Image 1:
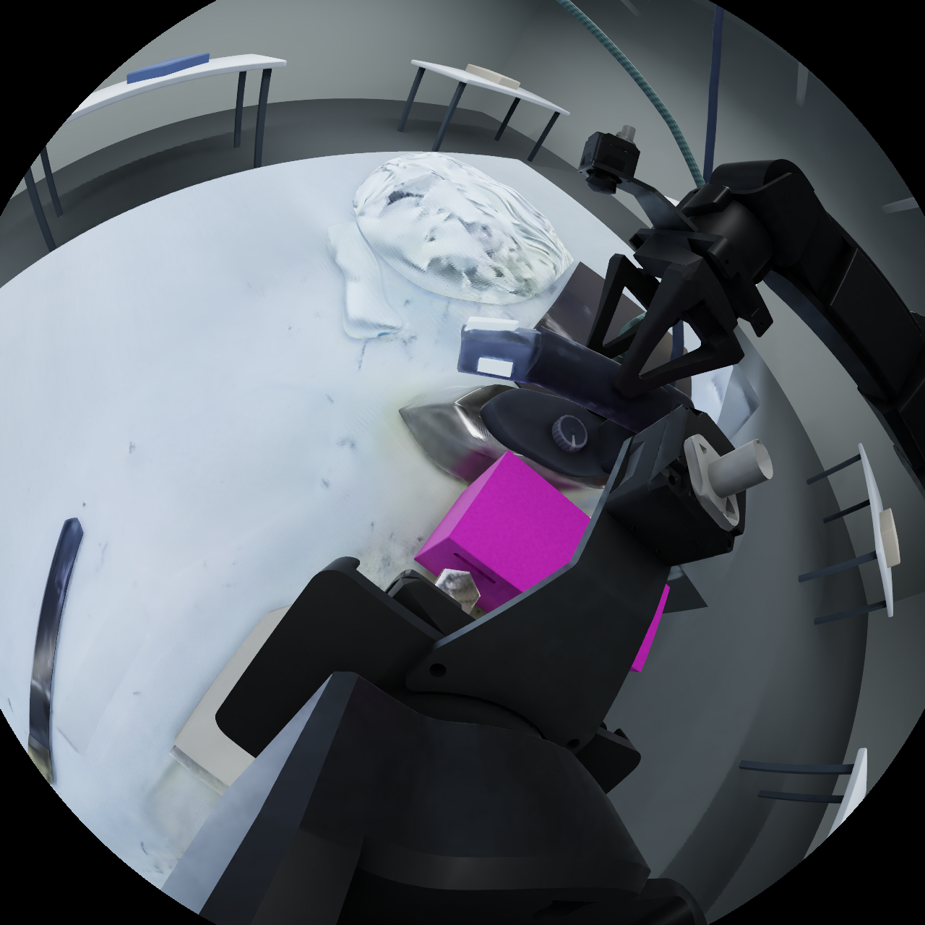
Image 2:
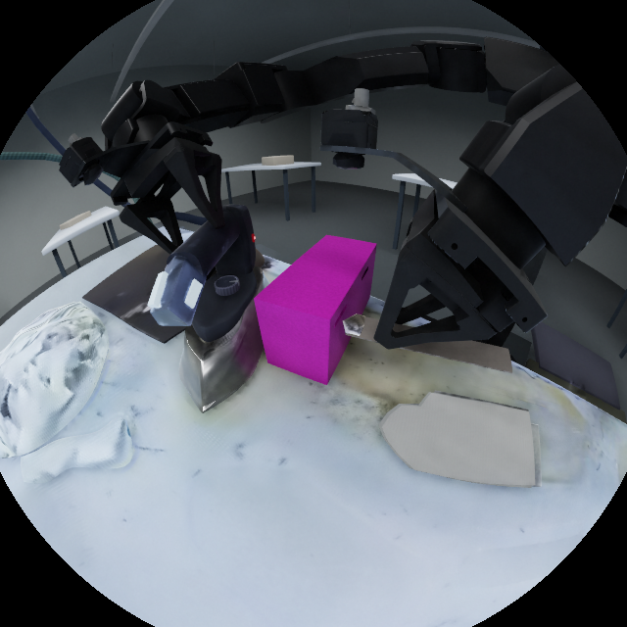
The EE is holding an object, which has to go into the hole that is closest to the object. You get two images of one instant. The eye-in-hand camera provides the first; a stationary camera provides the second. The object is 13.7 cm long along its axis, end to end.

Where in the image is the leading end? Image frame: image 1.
(468, 572)

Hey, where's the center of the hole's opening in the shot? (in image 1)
(475, 568)

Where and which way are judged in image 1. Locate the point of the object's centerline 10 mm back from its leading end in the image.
(459, 587)

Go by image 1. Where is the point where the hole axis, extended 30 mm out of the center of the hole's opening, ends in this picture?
(444, 615)

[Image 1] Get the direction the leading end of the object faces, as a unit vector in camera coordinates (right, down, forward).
[0.50, -0.65, 0.57]

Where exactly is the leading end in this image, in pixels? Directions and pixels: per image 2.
(342, 321)

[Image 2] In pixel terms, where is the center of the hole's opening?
(340, 315)

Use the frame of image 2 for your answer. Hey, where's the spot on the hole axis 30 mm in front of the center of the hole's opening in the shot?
(378, 325)

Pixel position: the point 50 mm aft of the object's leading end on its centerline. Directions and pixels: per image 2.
(405, 336)

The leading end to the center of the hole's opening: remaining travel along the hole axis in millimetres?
1.9 mm

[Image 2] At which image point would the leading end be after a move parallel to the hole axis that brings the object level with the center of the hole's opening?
(340, 321)

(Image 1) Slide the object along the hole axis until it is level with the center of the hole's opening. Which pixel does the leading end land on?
(470, 569)

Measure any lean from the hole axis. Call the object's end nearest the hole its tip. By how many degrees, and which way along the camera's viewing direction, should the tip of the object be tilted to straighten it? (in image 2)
3° toward the camera

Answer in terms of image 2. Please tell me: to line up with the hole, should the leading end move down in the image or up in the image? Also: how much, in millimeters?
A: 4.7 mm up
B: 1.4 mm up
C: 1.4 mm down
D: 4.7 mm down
A

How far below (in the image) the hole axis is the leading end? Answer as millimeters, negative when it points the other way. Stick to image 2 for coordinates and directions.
4.7

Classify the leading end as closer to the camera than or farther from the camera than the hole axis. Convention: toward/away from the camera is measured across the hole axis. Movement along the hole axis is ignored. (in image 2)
farther

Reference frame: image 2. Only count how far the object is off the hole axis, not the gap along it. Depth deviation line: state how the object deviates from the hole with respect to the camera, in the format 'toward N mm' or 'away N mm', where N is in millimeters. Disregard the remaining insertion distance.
away 3.5 mm
